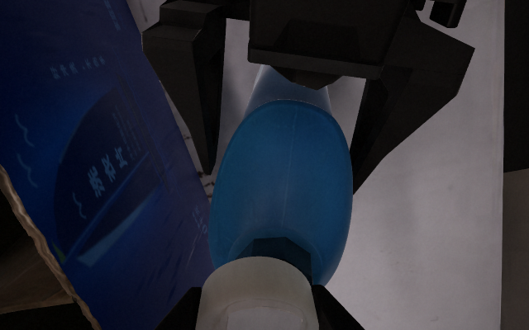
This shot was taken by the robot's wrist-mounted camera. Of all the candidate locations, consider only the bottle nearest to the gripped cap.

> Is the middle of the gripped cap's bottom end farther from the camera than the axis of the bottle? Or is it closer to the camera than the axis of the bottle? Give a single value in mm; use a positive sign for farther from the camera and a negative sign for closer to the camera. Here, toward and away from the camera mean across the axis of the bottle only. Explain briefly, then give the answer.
Leading end at (256, 299), bottle at (272, 291)
Gap along the axis ≈ 8.4 mm
Pushed straight on, it lands at (259, 278)
Its miss has a component of 11.4 px closer to the camera
Scale that way ≈ 2.5 px/mm
Offset = 11.4 / 2.5 = 4.6 mm
=> -4.6
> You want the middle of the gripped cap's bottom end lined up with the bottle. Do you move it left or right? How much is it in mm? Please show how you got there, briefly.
Leading end at (256, 299), bottle at (272, 291)
Gap along the axis ≈ 8.4 mm
Pushed straight on, it lands at (259, 278)
Its miss has a component of 15.1 px left
Scale that way ≈ 3.27 px/mm
Offset = 15.1 / 3.27 = 4.6 mm
=> Right, 4.6 mm
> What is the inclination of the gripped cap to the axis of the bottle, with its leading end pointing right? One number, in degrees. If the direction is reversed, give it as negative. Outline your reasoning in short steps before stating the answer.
Leading end at (256, 299)
10 mm back along its center line: (257, 329)
If it were straight, that would be at (252, 328)
The difference has a component of 4.3 px right
At about 3.87 px/mm, that's 4.3 / 3.87 = 1.1 mm
Its tail end leans asin(1.1 / 10) = 6° that way, so its leading end points left
=> -6
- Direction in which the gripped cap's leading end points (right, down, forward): [-0.04, -0.45, 0.89]
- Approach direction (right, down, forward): [0.07, -0.42, 0.90]
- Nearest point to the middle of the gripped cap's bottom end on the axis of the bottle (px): (271, 313)
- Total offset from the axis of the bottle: 6.5 mm
